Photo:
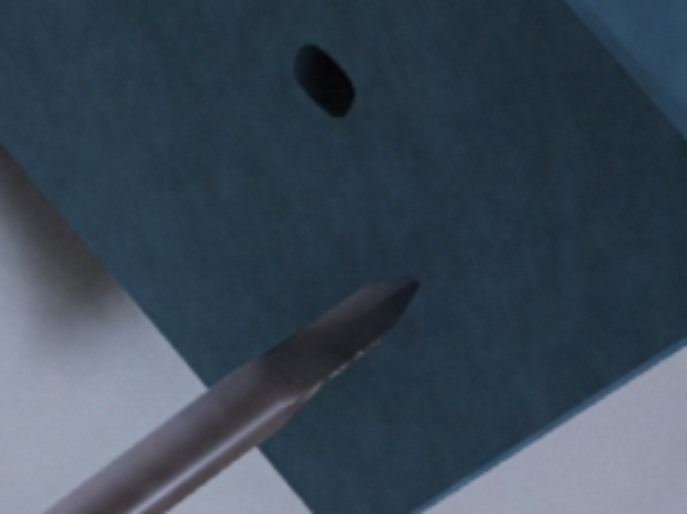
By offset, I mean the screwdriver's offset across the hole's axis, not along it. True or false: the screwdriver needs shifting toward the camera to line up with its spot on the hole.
False
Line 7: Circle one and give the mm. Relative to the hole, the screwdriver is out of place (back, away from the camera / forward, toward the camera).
Forward, toward the camera, 2 mm
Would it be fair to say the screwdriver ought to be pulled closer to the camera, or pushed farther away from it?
pushed
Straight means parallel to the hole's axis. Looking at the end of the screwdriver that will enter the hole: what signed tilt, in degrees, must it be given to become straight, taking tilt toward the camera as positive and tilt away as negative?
-2°
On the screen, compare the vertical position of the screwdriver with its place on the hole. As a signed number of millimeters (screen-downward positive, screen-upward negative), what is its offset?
+15 mm
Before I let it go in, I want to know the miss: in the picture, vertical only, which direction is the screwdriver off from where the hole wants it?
Down
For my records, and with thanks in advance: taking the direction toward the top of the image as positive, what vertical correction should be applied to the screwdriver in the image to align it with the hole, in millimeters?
+15 mm
